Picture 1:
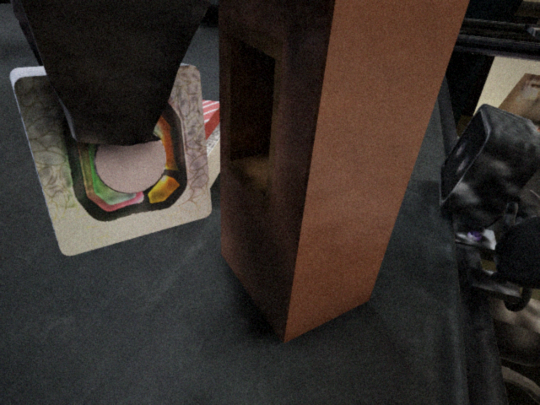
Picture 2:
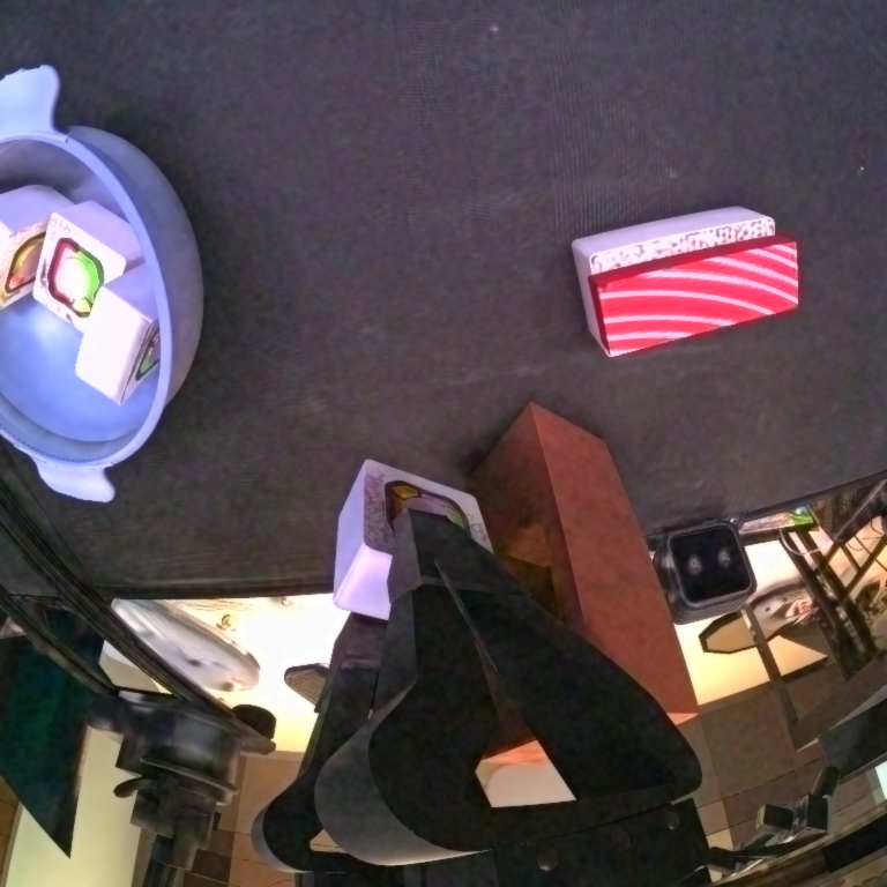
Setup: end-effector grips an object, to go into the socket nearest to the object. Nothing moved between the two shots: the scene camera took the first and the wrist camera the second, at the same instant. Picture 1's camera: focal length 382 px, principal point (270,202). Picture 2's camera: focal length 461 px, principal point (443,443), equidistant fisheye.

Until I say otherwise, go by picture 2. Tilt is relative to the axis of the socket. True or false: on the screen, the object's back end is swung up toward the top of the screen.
False
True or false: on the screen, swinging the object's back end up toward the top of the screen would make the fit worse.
False
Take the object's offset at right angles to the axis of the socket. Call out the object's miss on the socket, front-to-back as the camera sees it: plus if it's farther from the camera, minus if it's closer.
+2 mm
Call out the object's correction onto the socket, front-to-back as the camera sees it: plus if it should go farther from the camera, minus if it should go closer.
-2 mm
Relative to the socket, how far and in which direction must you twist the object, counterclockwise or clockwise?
Twist it 12° clockwise.
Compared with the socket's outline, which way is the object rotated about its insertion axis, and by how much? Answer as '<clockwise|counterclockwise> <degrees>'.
counterclockwise 12
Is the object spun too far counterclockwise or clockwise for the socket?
Counterclockwise
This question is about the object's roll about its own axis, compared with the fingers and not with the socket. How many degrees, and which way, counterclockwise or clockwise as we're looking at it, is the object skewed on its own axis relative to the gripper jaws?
6 degrees counterclockwise
